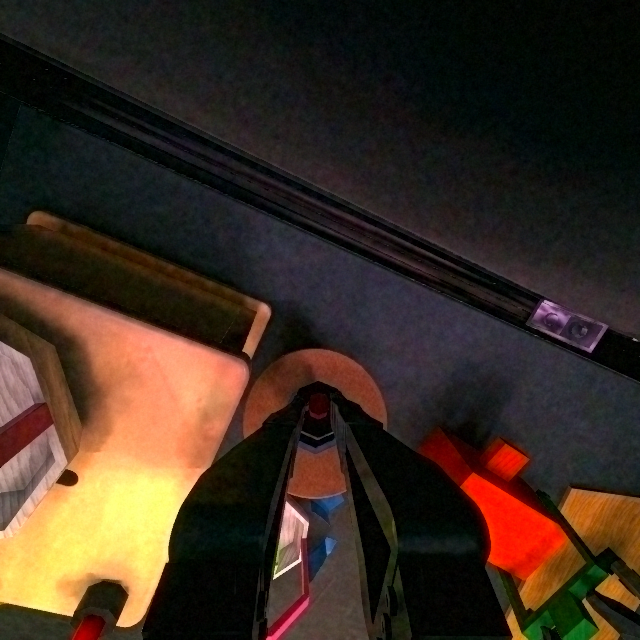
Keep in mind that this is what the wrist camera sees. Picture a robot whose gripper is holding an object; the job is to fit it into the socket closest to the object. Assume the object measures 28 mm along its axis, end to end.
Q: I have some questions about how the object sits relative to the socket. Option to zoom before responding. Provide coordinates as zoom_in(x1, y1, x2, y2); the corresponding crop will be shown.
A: zoom_in(260, 350, 380, 470)
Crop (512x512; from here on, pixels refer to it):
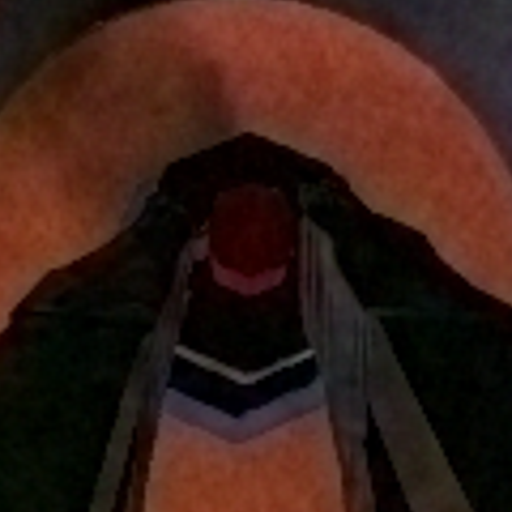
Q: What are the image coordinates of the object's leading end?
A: (245, 267)
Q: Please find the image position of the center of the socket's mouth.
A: (237, 288)
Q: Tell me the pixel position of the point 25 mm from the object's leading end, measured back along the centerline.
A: (252, 234)
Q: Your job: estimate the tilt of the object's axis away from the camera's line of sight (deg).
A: 7°
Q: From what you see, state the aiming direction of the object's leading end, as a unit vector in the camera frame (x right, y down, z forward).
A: [-0.03, 0.39, 0.92]
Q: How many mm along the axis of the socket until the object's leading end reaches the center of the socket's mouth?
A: Unclear when looking along the axis: about 1 to 21 mm. A side view would settle it.
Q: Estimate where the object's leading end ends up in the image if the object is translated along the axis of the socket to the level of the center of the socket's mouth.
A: (242, 275)
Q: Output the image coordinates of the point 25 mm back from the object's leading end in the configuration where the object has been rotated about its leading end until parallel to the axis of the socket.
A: (254, 245)
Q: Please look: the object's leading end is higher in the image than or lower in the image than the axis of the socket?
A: Higher
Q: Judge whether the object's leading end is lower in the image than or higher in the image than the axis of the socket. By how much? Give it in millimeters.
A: Higher, 2 mm
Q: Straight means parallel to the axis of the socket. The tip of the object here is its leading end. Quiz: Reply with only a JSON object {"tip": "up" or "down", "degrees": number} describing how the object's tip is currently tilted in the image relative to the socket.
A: {"tip": "down", "degrees": 3}
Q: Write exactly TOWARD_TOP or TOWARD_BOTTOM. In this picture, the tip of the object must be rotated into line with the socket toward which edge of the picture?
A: TOWARD_TOP
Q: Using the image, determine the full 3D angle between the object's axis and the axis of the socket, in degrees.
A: 3°
